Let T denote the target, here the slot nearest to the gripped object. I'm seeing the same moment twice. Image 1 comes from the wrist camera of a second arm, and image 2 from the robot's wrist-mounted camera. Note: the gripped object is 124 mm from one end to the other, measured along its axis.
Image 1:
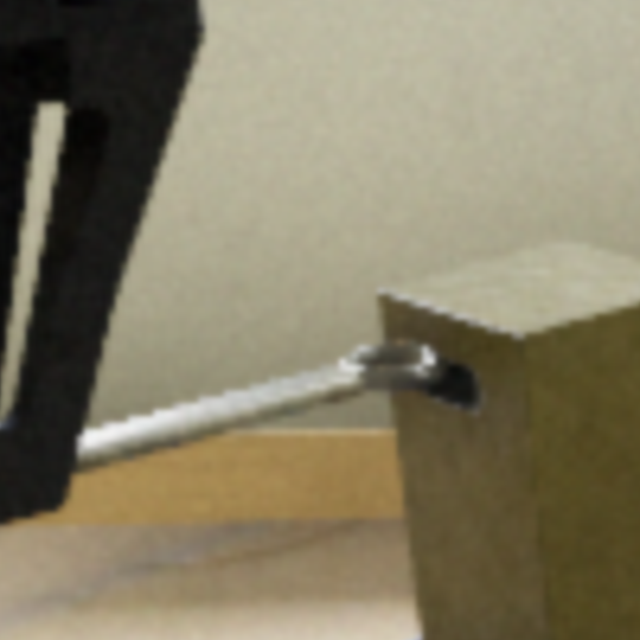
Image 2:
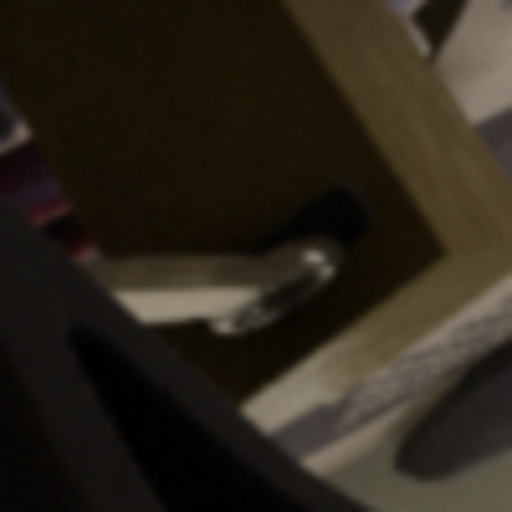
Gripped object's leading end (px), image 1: (437, 355)
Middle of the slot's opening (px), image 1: (441, 379)
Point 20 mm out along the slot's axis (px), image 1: (342, 407)
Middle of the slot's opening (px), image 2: (293, 250)
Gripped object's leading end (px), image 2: (306, 283)
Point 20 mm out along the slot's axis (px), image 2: (216, 255)
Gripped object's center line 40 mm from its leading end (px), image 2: (142, 293)
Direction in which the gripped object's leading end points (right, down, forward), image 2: [0.56, 0.07, 0.83]
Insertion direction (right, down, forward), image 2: [0.57, 0.06, 0.82]
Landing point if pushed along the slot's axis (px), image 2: (308, 282)
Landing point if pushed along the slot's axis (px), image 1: (440, 354)

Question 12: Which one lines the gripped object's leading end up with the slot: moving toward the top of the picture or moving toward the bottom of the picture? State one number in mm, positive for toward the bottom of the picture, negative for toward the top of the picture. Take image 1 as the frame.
4.0

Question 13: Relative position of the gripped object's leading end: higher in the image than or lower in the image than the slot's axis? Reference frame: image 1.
Higher

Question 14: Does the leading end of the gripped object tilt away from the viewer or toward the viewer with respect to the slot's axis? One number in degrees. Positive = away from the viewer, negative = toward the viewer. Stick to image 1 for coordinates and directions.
-1

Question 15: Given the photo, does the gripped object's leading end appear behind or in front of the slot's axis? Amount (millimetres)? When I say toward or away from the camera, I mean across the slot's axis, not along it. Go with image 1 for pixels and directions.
In front, 2.0 mm

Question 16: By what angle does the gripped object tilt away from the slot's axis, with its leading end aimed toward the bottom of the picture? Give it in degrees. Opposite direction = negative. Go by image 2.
1
